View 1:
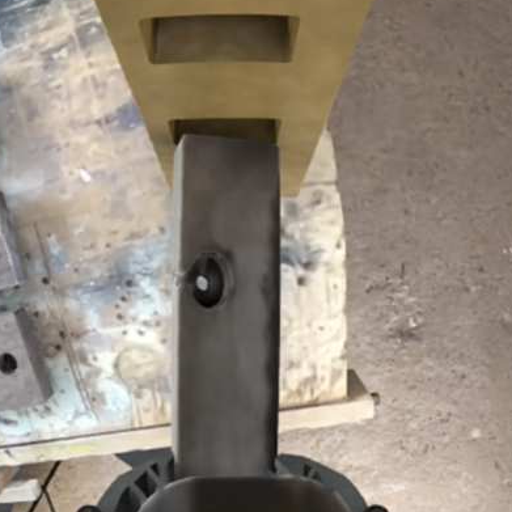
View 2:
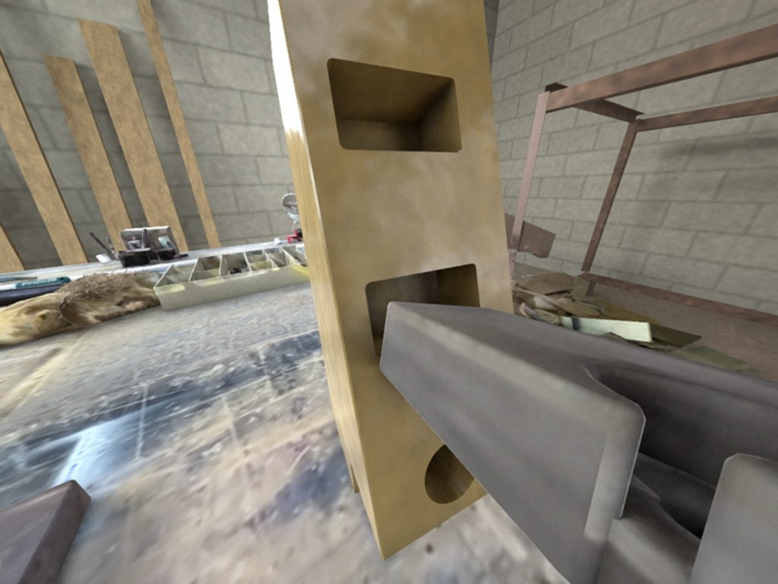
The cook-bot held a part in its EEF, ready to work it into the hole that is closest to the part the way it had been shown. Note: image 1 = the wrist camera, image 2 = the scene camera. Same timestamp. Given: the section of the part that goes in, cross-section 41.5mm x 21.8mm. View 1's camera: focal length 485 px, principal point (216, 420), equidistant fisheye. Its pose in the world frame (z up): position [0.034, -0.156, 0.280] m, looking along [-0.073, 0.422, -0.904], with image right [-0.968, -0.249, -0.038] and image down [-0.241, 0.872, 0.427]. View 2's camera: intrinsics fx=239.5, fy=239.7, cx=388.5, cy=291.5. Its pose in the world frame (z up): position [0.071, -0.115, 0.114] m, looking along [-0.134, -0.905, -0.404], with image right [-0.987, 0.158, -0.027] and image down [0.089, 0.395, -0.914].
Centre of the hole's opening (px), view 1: (224, 131)
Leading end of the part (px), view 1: (224, 144)
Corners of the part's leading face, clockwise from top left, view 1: (182, 131), (277, 140), (261, 156), (174, 150)
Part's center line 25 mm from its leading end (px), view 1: (224, 198)
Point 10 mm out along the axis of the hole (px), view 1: (224, 153)
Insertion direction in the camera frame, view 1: [0.00, -0.99, -0.12]
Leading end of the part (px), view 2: (434, 335)
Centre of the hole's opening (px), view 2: (429, 307)
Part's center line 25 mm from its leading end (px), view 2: (491, 363)
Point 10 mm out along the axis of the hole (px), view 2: (447, 310)
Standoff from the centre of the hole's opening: 1.3 mm
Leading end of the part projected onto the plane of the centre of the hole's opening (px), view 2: (432, 334)
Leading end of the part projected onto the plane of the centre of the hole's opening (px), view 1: (224, 141)
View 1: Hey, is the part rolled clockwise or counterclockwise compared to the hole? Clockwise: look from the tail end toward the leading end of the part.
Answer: Clockwise
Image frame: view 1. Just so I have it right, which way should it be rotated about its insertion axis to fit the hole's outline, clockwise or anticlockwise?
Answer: Anticlockwise
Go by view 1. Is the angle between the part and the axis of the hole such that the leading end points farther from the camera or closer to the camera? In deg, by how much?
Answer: 4° closer
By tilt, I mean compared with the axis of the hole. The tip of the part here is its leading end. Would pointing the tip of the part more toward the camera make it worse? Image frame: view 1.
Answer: Yes
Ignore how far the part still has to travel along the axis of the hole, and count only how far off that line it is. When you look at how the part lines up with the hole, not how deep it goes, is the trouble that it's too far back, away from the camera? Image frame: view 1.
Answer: Yes
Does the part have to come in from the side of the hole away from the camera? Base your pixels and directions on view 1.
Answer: Yes
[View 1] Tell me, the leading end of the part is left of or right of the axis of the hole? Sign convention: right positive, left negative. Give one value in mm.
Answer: -0.1
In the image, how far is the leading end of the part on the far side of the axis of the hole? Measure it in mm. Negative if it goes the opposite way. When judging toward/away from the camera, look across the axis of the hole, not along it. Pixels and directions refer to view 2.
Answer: 4.2
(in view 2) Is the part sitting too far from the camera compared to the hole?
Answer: Yes
